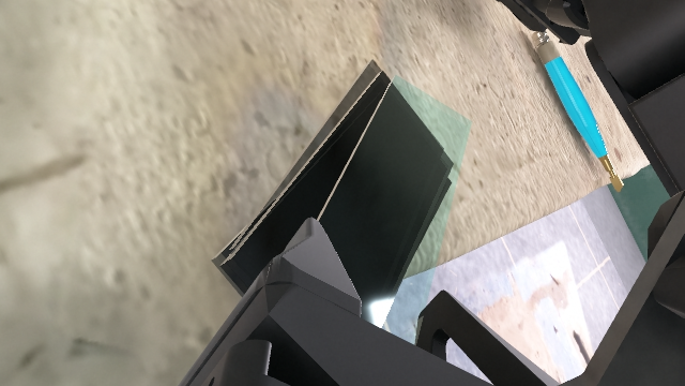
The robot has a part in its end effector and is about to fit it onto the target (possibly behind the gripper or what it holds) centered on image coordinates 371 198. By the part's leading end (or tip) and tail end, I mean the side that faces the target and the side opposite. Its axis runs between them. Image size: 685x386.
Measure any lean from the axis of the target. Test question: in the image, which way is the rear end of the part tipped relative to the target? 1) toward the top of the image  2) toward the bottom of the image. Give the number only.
1
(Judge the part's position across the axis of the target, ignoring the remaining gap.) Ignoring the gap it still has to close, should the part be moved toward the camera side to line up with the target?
Yes
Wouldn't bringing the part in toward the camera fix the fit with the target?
Yes
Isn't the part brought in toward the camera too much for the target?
No
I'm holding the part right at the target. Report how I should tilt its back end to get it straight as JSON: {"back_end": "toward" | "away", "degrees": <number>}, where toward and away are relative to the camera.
{"back_end": "away", "degrees": 3}
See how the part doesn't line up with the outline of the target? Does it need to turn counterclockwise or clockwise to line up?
clockwise
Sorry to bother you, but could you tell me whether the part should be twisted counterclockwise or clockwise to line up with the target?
Clockwise
